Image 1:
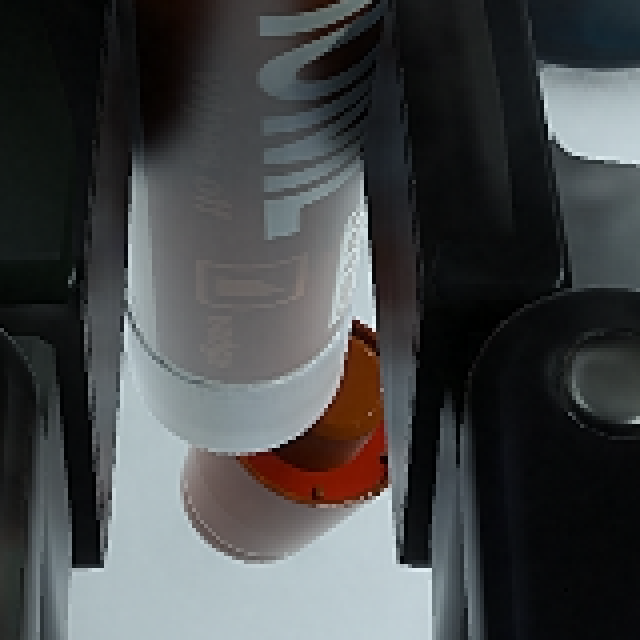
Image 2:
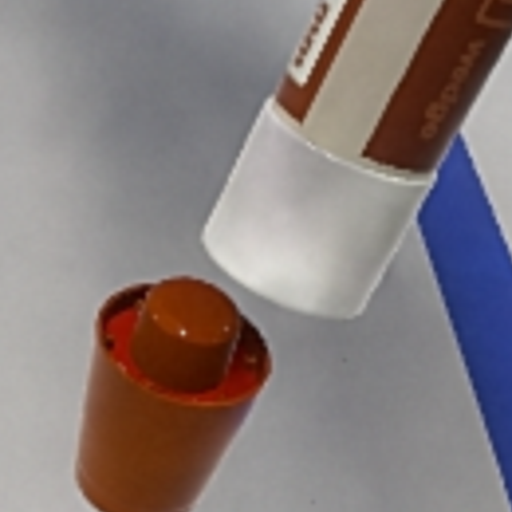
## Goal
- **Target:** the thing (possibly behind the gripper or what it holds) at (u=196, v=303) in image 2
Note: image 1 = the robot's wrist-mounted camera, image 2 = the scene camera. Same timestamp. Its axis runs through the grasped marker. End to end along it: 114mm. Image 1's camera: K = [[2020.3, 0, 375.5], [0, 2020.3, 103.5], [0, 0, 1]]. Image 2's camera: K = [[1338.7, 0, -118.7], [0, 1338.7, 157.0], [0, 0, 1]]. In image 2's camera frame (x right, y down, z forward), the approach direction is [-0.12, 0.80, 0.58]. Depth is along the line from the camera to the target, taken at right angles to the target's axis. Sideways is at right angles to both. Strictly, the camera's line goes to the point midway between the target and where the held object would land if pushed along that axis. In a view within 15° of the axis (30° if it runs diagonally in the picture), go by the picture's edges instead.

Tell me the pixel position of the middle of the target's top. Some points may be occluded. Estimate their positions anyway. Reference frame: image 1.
(338, 380)

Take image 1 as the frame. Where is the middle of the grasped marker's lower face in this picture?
(237, 351)

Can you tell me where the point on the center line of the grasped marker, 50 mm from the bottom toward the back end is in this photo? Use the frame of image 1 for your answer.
(246, 79)

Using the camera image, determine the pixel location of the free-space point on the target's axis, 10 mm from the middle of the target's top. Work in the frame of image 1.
(374, 333)

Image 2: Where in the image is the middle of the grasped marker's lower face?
(281, 270)

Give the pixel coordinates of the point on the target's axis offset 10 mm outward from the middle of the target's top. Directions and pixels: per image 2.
(221, 229)

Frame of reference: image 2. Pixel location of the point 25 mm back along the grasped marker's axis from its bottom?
(390, 61)

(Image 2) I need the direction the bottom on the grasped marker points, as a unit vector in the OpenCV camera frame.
[-0.31, 0.86, 0.41]

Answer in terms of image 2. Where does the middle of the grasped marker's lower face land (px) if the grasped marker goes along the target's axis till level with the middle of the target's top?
(273, 289)

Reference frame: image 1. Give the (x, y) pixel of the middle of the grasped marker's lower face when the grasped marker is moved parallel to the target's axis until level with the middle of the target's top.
(228, 364)

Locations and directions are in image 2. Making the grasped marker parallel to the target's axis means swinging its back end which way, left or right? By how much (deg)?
Left, 6°

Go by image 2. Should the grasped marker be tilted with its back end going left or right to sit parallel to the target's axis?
Left

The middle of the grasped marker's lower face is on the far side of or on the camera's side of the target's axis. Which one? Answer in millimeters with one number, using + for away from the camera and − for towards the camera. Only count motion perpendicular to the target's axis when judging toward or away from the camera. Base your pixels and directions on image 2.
+6.8

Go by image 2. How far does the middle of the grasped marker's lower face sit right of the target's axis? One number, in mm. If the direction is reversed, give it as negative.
+6.9

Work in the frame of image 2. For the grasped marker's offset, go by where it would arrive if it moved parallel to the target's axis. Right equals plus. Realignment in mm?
-6.9 mm

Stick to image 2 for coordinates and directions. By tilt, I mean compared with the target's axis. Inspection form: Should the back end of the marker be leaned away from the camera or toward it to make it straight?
The back end should be leaned 13° toward the camera.

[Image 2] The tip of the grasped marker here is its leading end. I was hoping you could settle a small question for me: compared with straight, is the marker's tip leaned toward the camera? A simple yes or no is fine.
Yes

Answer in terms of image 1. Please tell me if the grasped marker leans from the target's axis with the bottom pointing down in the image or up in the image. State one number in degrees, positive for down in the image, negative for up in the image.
-5

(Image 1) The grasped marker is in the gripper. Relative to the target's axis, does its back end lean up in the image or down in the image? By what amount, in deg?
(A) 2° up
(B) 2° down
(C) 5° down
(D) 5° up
C
